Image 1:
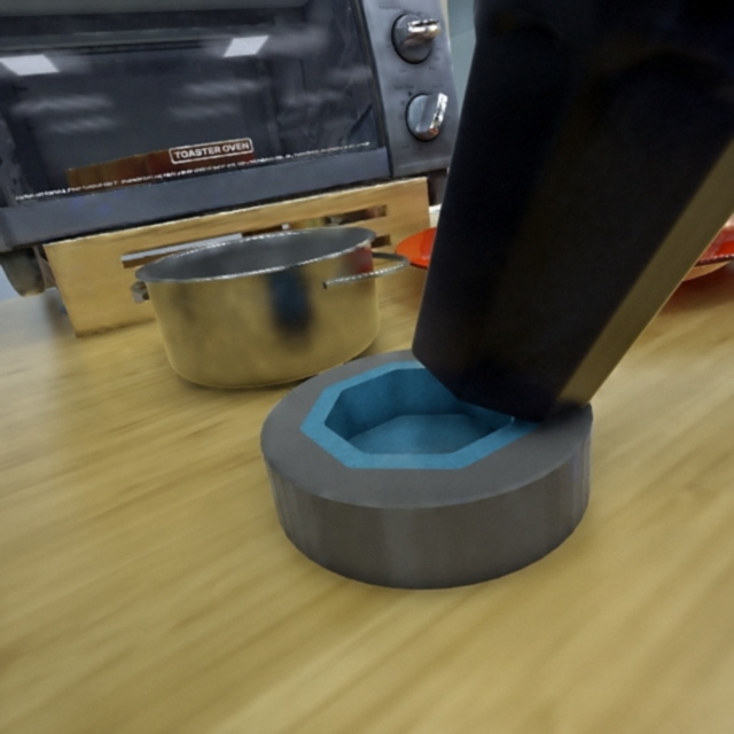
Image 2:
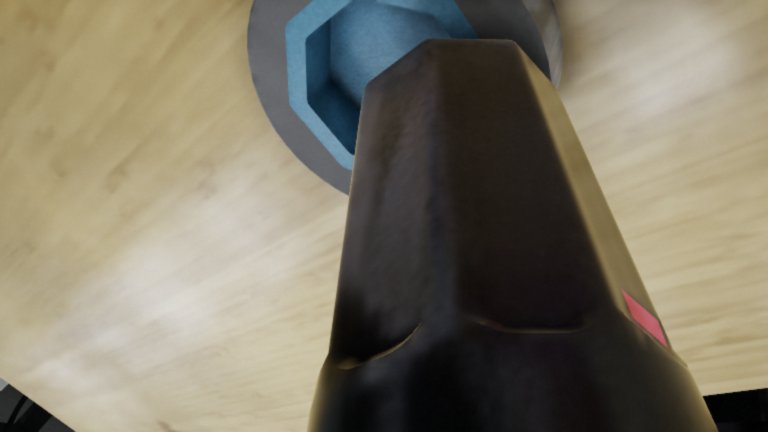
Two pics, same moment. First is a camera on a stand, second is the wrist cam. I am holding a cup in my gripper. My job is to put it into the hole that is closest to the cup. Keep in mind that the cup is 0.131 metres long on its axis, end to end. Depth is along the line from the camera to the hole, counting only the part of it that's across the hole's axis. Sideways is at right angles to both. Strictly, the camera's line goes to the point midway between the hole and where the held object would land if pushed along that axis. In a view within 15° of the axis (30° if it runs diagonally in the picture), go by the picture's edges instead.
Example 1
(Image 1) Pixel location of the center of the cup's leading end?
(497, 360)
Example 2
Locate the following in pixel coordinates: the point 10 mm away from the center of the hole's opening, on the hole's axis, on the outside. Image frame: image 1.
(415, 373)
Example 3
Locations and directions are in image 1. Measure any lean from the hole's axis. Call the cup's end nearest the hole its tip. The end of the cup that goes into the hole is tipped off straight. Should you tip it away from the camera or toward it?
toward
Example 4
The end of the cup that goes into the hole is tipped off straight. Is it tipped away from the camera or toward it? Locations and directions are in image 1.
away
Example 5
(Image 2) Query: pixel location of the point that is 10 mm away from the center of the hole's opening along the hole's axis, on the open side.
(375, 109)
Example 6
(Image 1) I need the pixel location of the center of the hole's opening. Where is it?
(419, 404)
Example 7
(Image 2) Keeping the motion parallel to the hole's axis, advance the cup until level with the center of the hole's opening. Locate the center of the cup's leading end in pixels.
(464, 95)
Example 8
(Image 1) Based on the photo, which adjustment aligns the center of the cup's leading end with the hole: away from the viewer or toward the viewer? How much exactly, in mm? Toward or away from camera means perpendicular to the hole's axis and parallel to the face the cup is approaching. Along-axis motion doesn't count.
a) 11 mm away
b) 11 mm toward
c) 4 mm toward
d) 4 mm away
c
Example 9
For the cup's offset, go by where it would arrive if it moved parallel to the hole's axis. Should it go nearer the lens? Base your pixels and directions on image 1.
Yes
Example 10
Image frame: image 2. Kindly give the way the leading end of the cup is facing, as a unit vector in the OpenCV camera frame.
[-0.02, -0.80, 0.60]
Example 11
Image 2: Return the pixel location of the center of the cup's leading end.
(455, 114)
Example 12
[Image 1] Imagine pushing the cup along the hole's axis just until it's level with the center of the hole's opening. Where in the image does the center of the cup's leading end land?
(498, 393)
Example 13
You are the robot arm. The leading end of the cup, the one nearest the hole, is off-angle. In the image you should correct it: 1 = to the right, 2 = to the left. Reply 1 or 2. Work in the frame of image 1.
1
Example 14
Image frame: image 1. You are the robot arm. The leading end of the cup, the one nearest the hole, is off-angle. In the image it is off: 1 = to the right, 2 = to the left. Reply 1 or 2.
2
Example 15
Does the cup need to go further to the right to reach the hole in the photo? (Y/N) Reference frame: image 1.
N
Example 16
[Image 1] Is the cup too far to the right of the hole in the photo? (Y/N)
Y
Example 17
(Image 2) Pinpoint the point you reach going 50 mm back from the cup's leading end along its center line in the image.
(477, 273)
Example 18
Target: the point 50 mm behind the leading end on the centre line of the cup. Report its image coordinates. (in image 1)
(573, 190)
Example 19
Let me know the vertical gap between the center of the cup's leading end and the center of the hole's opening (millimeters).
11 mm
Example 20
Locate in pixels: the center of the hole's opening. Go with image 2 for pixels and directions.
(387, 93)
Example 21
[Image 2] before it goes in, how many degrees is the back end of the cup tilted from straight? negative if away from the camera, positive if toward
-2°
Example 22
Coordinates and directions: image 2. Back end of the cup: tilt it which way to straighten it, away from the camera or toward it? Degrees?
Toward the camera, 2°
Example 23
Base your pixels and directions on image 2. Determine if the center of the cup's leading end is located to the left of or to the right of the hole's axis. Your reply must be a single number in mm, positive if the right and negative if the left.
20
